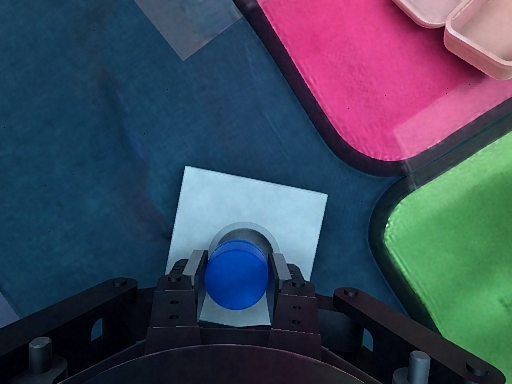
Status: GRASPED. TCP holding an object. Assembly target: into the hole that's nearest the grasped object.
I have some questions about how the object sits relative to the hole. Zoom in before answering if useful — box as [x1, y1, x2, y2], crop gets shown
[190, 180, 320, 310]
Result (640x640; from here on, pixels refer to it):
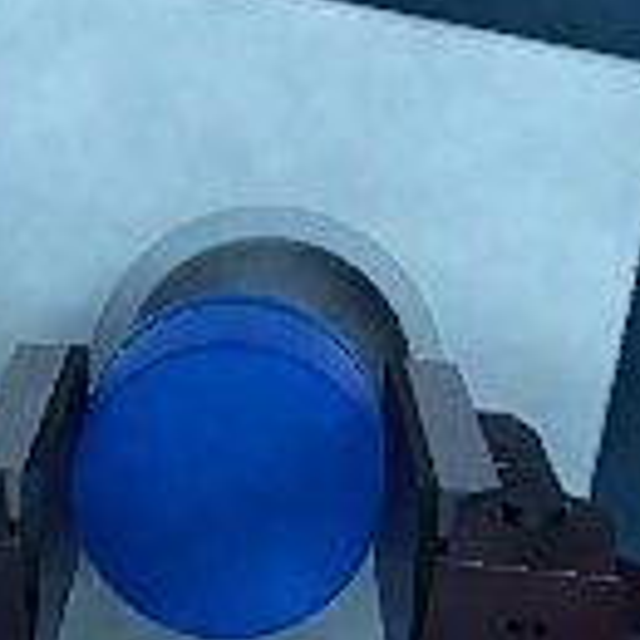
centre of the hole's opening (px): (266, 383)
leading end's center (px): (233, 434)
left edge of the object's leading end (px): (83, 435)
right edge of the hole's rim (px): (414, 382)
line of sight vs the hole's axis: 13.9°
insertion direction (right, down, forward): [-0.02, -0.07, 1.00]
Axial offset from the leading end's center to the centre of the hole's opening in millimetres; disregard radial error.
Unclear from nearly end-on: roughly 10 to 32 mm. A side view would settle it.
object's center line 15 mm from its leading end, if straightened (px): (229, 477)
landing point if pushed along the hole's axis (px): (238, 384)
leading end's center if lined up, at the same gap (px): (264, 433)
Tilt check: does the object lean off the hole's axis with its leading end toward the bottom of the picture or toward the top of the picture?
up
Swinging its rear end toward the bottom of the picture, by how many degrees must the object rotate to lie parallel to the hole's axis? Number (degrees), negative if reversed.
-4.7
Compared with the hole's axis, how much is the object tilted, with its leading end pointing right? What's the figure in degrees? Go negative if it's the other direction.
-0.5
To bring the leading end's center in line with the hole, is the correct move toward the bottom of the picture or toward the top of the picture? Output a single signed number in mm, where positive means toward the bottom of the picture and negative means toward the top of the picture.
-0.1
